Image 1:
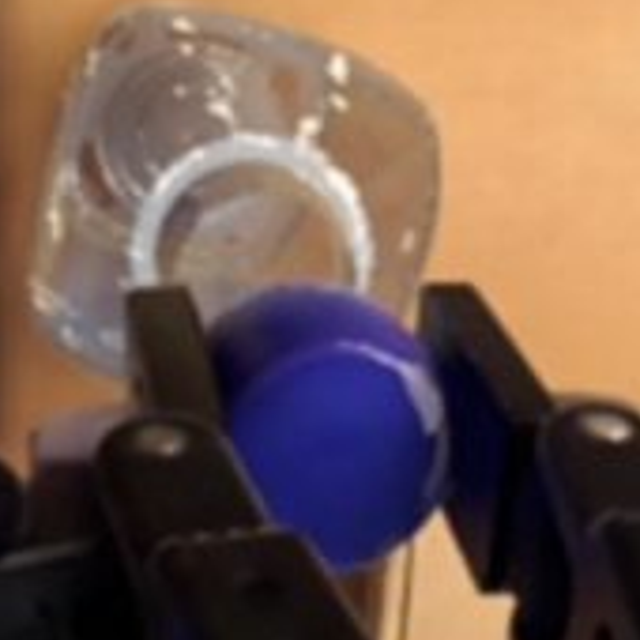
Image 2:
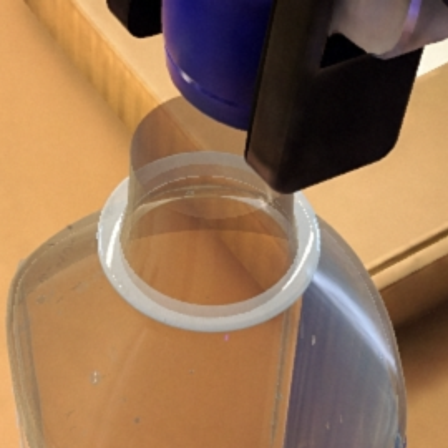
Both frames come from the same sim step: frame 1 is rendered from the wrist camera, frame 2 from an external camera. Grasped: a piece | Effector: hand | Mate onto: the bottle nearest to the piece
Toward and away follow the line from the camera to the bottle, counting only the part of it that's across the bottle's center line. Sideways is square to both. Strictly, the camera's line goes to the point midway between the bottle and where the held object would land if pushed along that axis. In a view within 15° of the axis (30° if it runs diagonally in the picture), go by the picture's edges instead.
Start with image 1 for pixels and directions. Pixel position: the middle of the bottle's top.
[266, 286]

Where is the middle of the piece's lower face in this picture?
[298, 393]

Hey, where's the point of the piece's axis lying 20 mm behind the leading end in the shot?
[333, 457]

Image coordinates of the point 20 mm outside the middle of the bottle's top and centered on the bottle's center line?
[284, 324]

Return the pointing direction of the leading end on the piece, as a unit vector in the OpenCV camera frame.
[-0.03, -0.30, 0.95]

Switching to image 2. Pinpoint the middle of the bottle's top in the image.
[213, 152]

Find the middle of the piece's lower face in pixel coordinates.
[272, 65]

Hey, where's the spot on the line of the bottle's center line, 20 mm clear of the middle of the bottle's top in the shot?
[218, 46]

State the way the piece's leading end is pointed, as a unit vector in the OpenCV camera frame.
[-0.08, 0.58, 0.81]

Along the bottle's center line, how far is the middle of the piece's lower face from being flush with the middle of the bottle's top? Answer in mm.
7.5 mm

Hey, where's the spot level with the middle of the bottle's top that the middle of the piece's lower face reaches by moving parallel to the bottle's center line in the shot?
[269, 104]

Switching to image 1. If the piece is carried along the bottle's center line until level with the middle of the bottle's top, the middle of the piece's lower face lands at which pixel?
[290, 377]

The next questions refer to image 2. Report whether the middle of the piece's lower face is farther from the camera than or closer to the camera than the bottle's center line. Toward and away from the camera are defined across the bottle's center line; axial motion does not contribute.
Farther

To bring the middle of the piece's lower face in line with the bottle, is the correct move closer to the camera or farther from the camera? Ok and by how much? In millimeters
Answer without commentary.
Closer, 9.8 mm

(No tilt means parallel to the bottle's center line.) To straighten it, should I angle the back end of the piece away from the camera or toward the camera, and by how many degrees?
Toward the camera, 6 degrees

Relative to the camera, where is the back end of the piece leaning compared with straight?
Away from the camera

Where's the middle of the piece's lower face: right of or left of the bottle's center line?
Right

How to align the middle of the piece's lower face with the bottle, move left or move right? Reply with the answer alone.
Left

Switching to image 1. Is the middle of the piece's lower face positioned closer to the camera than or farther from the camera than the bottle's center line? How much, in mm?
Farther, 12.0 mm

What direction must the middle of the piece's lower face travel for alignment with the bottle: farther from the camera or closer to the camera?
Closer
